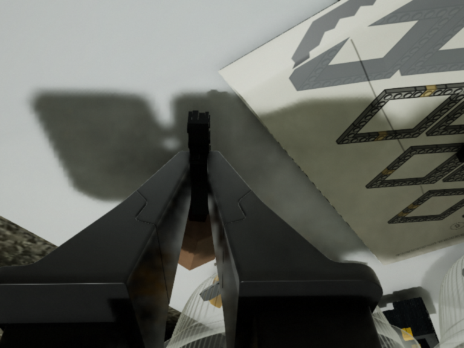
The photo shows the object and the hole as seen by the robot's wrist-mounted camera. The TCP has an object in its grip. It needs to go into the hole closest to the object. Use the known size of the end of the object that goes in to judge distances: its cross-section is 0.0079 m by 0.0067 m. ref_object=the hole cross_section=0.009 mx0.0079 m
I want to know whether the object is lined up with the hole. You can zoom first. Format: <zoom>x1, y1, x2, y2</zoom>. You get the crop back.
<zoom>130, 150, 240, 260</zoom>
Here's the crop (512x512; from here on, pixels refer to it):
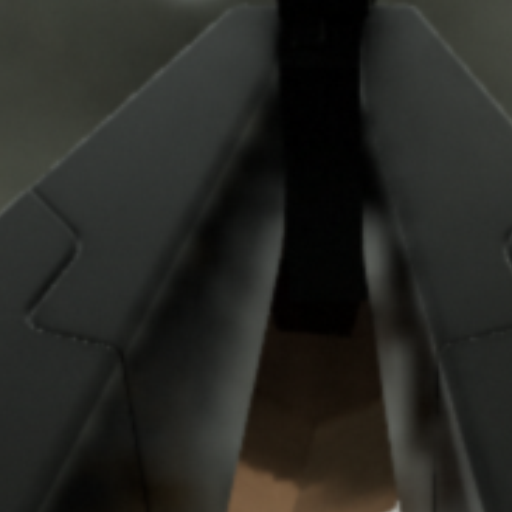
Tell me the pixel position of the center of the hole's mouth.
(321, 297)
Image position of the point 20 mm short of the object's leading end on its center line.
(326, 111)
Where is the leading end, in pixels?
(332, 272)
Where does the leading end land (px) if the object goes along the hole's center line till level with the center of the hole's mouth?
(321, 313)
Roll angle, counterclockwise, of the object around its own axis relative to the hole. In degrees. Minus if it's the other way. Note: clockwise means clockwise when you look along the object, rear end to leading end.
-1
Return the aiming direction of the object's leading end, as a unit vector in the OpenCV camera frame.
[-0.03, 0.70, 0.71]
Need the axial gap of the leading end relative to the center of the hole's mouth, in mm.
6.5 mm
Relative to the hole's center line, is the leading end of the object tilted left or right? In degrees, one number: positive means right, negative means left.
+11
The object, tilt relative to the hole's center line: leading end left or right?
right
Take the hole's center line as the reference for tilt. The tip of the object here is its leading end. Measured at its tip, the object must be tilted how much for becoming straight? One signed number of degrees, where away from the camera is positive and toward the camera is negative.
+3°
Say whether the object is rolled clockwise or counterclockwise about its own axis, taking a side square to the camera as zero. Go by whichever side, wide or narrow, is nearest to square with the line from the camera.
clockwise
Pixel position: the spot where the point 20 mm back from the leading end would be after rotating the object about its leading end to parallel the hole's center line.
(370, 128)
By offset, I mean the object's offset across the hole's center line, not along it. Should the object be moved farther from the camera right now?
Yes
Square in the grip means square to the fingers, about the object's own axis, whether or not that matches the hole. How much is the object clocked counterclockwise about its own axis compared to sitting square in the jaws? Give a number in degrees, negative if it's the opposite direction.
0
